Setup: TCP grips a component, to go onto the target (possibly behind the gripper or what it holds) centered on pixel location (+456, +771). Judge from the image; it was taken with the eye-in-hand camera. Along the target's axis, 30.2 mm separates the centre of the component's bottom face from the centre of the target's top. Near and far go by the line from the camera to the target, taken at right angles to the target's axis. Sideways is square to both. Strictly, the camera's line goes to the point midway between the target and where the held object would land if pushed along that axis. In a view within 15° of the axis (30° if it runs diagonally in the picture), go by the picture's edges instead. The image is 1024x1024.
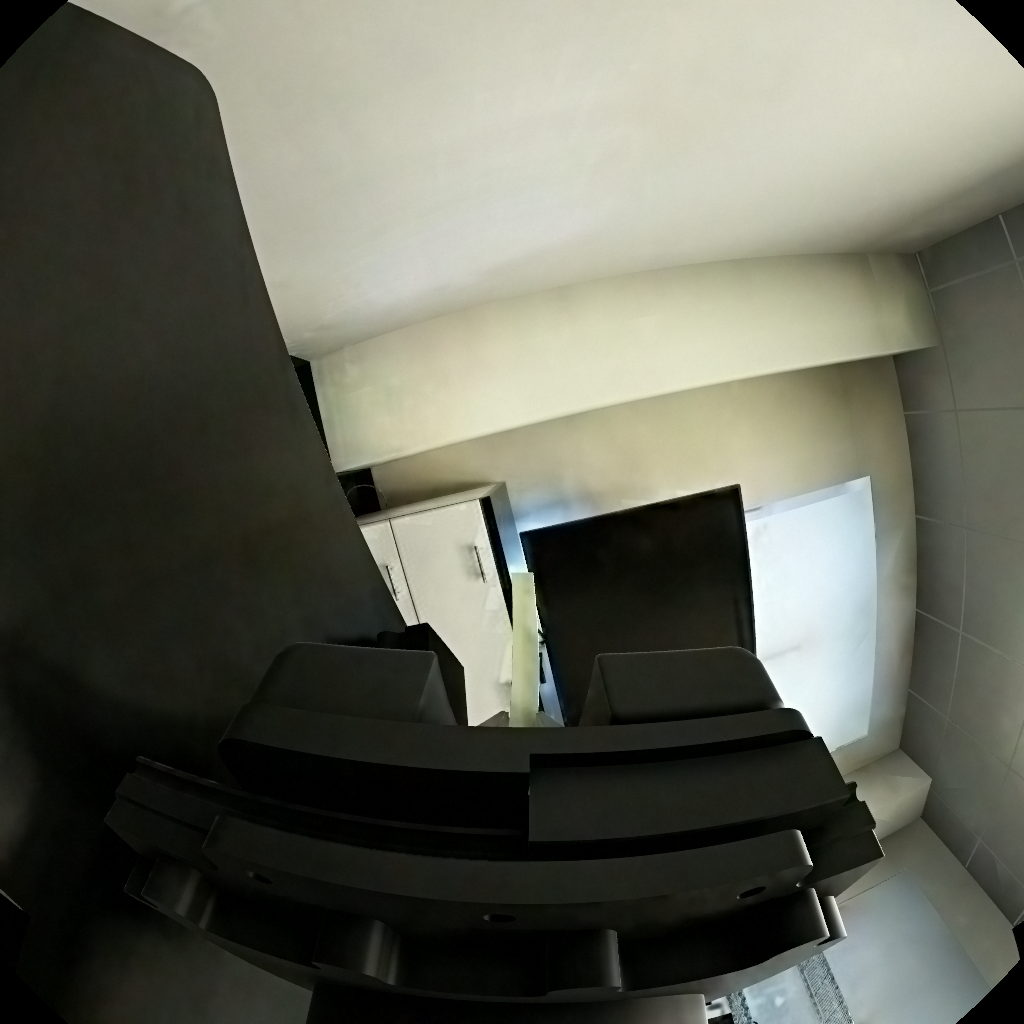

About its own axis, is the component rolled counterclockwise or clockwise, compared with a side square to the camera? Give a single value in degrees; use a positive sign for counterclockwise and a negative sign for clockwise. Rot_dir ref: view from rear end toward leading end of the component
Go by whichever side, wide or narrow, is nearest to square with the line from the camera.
-22
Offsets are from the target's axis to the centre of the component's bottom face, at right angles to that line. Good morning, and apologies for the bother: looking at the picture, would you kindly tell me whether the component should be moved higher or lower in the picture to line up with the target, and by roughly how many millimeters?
Lower, by 28 mm
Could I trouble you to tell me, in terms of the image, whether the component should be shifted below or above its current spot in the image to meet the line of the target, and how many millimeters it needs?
Below, 28 mm
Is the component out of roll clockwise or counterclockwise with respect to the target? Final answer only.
Clockwise
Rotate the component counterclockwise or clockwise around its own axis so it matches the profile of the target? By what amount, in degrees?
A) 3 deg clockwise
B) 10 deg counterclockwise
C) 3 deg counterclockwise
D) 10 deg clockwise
C
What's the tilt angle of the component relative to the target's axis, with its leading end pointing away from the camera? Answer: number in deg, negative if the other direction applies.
-9
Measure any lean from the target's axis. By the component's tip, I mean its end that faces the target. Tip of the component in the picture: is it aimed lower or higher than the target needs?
higher
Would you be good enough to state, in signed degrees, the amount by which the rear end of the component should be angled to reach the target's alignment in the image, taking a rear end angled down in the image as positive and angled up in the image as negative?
-11°
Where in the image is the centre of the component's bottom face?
[510, 698]
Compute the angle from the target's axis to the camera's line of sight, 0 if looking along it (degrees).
72 deg
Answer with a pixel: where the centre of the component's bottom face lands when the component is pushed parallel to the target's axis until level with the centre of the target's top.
[444, 709]
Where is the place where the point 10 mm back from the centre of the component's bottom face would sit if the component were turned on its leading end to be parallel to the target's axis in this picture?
[533, 693]
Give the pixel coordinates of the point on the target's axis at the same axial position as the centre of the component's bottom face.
[524, 761]
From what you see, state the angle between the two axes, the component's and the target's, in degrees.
15 deg
